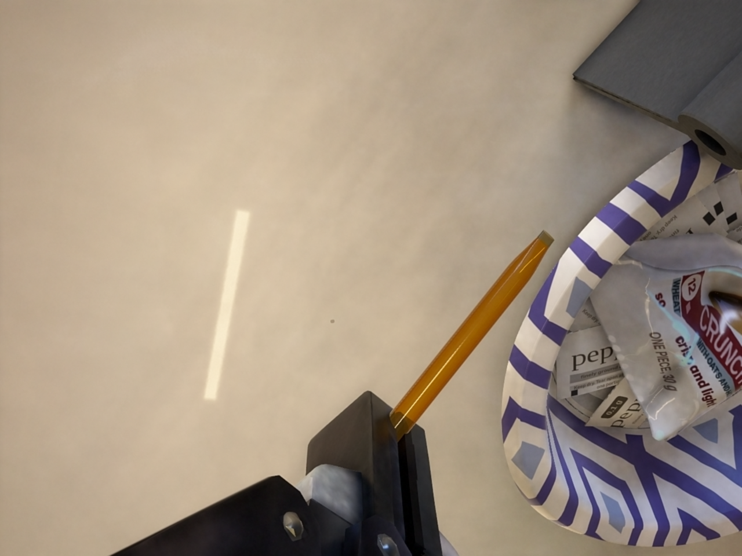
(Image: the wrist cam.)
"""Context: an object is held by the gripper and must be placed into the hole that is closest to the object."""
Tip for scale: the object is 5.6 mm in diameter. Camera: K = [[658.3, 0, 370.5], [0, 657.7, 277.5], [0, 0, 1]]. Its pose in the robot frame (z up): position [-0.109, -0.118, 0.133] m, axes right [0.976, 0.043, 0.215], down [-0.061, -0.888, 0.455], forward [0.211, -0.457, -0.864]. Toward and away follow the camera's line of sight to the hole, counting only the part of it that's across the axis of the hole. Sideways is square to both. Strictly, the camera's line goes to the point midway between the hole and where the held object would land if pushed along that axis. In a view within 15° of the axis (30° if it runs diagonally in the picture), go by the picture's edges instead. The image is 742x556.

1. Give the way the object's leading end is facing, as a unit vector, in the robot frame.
[0.66, 0.72, -0.22]
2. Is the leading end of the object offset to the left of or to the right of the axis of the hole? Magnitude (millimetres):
left, 10.0 mm
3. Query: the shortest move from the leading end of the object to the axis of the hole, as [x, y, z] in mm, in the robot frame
[5.5, -4.7, 6.9]
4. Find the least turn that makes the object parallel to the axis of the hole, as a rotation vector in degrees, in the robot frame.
[10, -8, 2]
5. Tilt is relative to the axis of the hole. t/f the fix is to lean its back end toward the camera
false
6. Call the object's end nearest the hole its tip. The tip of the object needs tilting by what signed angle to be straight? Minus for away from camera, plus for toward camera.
+11°
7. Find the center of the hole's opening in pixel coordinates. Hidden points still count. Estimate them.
x=710, y=142
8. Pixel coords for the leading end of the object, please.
x=548, y=235
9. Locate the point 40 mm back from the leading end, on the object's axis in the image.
x=433, y=380
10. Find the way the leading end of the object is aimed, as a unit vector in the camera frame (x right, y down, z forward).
[0.62, -0.78, 0.00]
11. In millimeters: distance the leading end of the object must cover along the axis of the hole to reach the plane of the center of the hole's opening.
34.6 mm
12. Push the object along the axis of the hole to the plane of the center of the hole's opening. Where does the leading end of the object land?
x=670, y=111
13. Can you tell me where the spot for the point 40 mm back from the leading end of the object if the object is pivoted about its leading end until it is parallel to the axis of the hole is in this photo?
x=422, y=363
